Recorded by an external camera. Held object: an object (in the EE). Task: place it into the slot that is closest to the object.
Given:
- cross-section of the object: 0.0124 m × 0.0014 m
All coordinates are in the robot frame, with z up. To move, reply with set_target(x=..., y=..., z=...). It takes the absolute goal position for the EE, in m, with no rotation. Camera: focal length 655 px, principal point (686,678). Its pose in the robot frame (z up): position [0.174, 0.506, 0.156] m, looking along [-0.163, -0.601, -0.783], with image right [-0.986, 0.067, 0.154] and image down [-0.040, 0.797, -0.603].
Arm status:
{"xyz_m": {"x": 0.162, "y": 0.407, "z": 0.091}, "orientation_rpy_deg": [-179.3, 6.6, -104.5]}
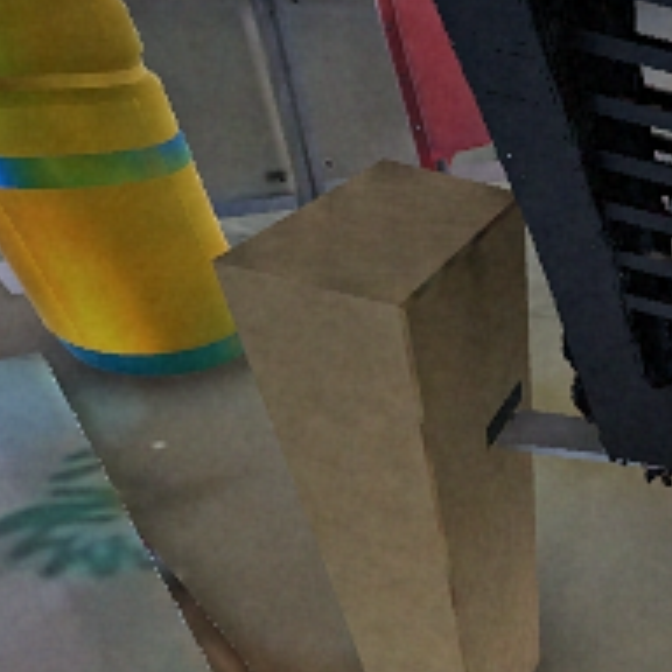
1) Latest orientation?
[-179.3, 6.6, -104.5]
